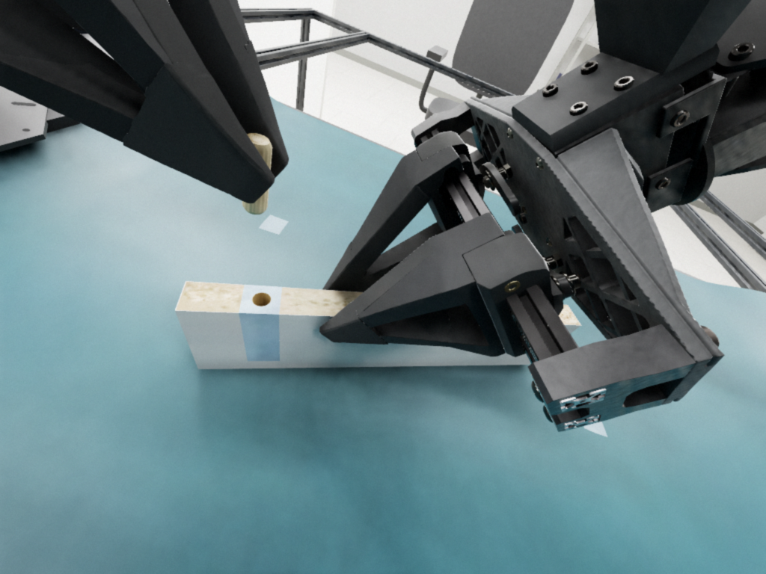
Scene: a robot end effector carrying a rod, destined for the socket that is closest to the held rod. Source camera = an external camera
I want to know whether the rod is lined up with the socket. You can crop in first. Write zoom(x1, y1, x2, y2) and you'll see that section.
zoom(140, 70, 440, 370)
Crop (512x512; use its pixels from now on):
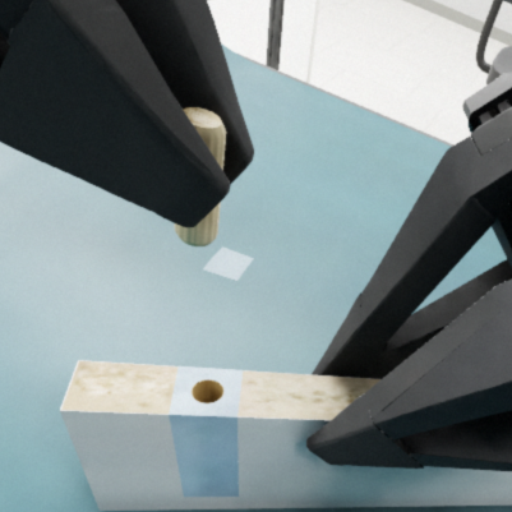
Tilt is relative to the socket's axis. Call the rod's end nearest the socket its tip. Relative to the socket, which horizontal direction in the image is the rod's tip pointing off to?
Left
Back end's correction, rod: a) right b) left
b
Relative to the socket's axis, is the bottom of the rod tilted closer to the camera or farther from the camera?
farther
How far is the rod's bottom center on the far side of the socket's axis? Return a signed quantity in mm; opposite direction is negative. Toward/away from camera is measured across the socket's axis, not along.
1.9
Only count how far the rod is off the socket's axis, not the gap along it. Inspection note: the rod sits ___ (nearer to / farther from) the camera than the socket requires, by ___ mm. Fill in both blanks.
Farther from, 1.9 mm
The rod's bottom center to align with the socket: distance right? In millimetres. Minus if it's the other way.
1.6
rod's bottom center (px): (196,236)
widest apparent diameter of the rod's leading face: 43 px
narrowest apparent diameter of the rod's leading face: 24 px
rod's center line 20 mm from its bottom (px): (200,144)
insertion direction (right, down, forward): [-0.28, 0.65, 0.71]
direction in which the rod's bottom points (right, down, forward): [-0.34, 0.62, 0.71]
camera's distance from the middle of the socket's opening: 14.8 cm
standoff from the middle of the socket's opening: 48.6 mm
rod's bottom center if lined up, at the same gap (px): (205,242)
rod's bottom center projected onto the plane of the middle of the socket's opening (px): (201,386)
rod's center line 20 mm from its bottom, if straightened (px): (192,140)
